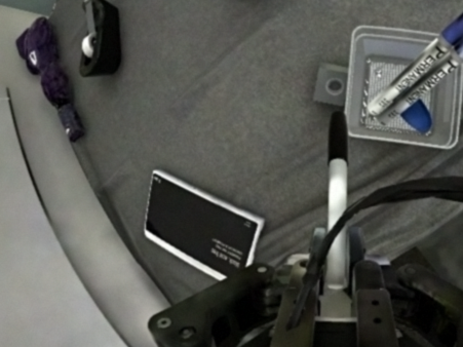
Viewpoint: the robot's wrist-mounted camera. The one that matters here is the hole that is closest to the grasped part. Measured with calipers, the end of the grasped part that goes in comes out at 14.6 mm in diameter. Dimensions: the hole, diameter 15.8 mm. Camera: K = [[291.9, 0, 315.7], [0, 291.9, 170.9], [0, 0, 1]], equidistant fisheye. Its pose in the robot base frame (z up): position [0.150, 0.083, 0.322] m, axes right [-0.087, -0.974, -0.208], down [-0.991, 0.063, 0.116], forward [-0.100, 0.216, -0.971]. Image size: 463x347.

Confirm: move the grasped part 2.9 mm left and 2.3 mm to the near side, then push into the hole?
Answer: Not yet. Tilt the grasped part's tail end 18 degrees to the near side, pivoting on its leading end. Then make that move, and slide it straight in.
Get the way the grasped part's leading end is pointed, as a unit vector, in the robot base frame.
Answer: [0.69, 0.03, -0.72]
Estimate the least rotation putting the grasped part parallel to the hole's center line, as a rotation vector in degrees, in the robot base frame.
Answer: [2, 17, 3]
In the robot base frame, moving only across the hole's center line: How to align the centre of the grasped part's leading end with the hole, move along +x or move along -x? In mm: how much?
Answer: 2.3 mm +x
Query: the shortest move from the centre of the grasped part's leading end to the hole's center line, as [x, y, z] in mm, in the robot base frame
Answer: [2.3, 2.6, 1.4]
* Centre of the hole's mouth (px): (334, 86)
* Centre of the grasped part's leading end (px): (338, 116)
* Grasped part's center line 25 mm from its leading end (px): (338, 137)
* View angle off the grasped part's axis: 39 degrees
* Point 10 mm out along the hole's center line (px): (334, 89)
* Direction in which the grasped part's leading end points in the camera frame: [0.06, -0.77, 0.64]
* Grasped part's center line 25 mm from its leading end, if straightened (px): (338, 128)
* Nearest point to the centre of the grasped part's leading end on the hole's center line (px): (334, 113)
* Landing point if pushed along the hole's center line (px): (337, 88)
